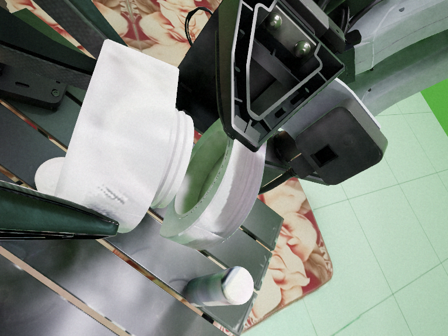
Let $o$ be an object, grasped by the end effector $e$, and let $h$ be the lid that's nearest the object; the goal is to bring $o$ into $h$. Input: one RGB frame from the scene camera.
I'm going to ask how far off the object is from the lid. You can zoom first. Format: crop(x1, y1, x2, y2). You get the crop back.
crop(30, 40, 300, 310)
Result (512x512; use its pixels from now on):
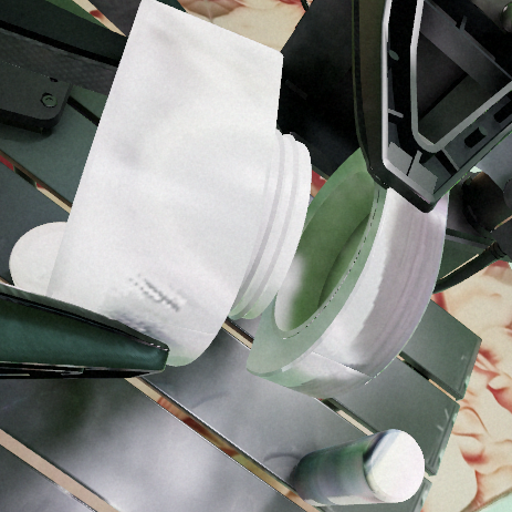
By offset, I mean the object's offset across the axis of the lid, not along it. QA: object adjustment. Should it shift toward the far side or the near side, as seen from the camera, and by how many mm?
Far side, 5.4 mm
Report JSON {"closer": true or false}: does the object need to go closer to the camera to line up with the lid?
{"closer": false}
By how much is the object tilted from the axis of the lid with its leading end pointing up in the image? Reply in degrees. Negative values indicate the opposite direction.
11
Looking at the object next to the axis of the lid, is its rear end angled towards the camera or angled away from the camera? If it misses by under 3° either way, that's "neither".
towards
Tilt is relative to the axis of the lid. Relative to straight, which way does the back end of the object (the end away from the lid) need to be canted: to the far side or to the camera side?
Far side
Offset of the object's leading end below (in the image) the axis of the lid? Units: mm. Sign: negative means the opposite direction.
1.5
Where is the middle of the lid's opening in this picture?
(320, 248)
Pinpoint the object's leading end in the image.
(270, 229)
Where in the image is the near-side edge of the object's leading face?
(298, 243)
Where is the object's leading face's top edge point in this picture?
(298, 142)
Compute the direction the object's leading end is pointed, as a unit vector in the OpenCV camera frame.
[0.85, 0.27, 0.45]
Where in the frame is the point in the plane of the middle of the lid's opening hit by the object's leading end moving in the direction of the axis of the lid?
(324, 258)
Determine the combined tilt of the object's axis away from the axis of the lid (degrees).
12°
